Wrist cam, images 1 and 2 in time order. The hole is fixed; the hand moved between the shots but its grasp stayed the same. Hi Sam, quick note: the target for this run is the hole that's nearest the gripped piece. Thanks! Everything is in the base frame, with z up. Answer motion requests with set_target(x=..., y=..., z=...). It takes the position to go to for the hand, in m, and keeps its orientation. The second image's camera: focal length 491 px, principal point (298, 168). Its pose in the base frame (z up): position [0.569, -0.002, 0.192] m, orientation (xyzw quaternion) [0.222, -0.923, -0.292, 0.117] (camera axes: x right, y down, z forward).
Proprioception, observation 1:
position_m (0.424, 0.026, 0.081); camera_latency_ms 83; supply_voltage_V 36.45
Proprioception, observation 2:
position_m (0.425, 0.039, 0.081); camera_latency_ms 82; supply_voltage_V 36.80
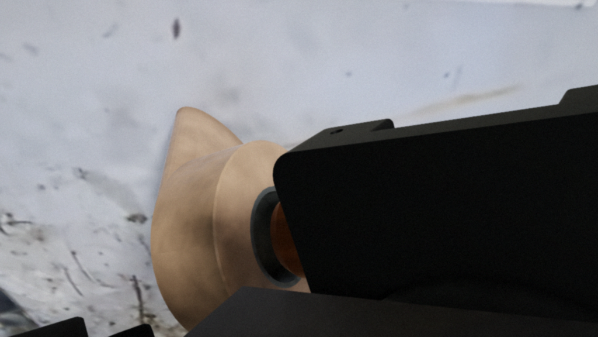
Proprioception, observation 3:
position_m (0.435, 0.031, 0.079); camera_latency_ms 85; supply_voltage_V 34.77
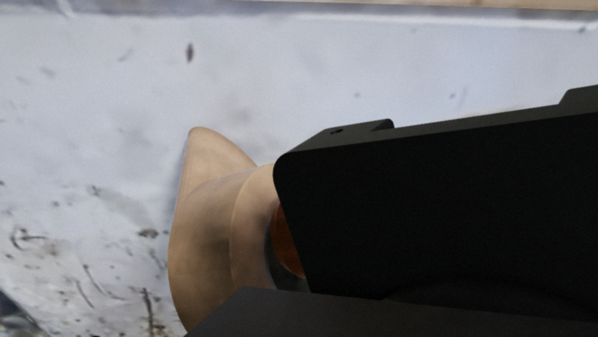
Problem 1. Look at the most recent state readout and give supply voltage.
34.77 V

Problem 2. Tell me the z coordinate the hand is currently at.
0.079
